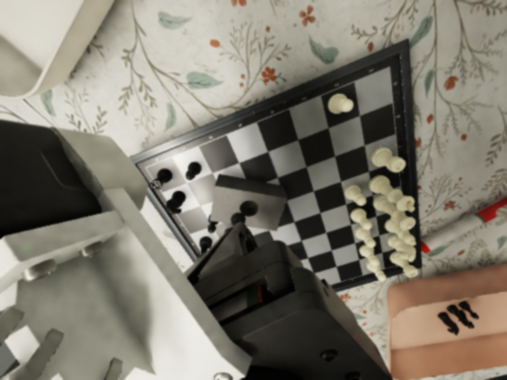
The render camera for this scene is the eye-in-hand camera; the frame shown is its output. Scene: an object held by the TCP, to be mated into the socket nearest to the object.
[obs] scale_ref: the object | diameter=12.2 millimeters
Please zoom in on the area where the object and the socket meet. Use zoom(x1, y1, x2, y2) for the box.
zoom(180, 160, 280, 260)
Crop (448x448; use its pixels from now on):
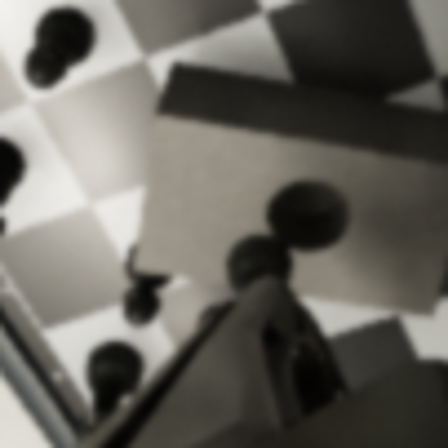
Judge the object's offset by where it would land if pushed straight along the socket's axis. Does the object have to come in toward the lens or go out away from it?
in
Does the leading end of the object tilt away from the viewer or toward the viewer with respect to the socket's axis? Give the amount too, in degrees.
Can't tell exactly from this view: somewhere between 19.0° toward and 14.0° away. A closer look or another angle would help.
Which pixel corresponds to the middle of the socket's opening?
[308, 216]
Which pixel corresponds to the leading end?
[260, 260]
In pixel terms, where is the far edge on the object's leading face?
[259, 288]
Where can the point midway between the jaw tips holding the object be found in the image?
[262, 315]
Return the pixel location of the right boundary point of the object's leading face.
[293, 261]
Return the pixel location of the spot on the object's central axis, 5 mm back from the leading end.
[259, 276]
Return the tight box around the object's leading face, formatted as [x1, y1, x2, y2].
[227, 232, 293, 288]
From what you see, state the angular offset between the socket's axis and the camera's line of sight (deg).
31.2
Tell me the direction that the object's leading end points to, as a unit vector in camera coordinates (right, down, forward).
[-0.02, -0.43, 0.90]
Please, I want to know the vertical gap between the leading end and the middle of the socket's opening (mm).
12.3
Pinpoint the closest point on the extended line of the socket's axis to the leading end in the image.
[308, 251]
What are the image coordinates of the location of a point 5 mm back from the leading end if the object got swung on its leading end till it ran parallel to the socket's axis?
[259, 276]
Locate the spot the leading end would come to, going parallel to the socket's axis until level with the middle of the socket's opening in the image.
[262, 225]
